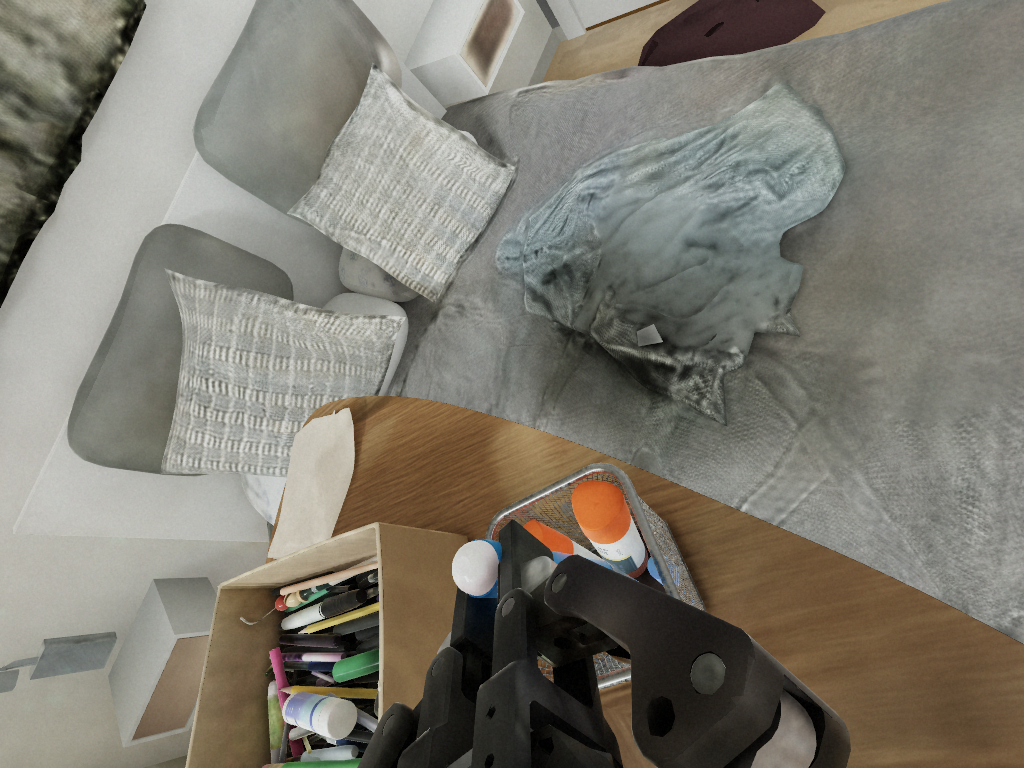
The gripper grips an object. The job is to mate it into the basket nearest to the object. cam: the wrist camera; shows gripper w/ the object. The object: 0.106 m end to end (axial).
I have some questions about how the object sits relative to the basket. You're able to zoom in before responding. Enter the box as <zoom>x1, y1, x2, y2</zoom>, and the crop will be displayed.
<zoom>360, 258, 870, 768</zoom>
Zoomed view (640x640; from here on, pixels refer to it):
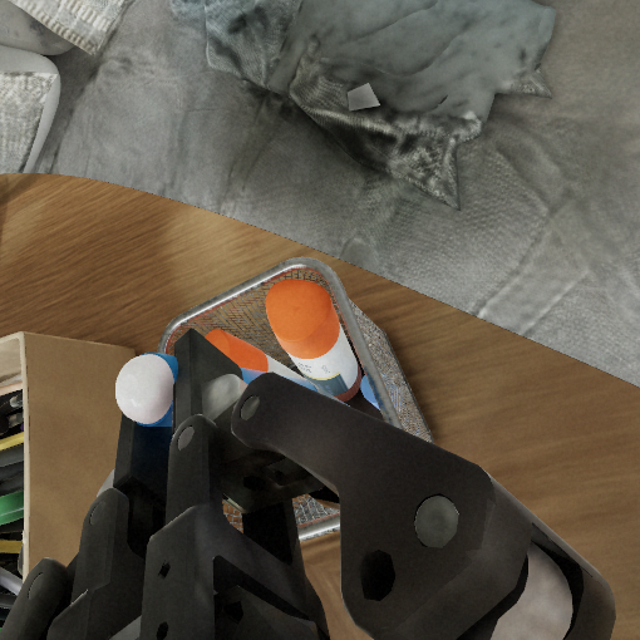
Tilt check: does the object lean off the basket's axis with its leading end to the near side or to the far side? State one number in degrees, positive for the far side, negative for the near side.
0
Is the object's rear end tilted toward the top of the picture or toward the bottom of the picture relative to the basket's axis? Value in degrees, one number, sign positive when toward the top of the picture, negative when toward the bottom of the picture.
+1
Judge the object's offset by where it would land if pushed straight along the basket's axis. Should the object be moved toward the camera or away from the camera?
away from the camera
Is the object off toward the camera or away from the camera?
toward the camera
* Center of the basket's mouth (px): (264, 399)
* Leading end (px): (300, 401)
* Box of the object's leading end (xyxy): [280, 378, 320, 425]
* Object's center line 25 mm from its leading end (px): (271, 399)
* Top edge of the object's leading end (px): (299, 378)
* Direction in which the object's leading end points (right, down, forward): [0.56, 0.36, 0.75]
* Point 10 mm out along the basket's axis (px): (252, 398)
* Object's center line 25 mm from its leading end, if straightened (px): (271, 400)
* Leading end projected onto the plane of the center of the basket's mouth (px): (302, 401)
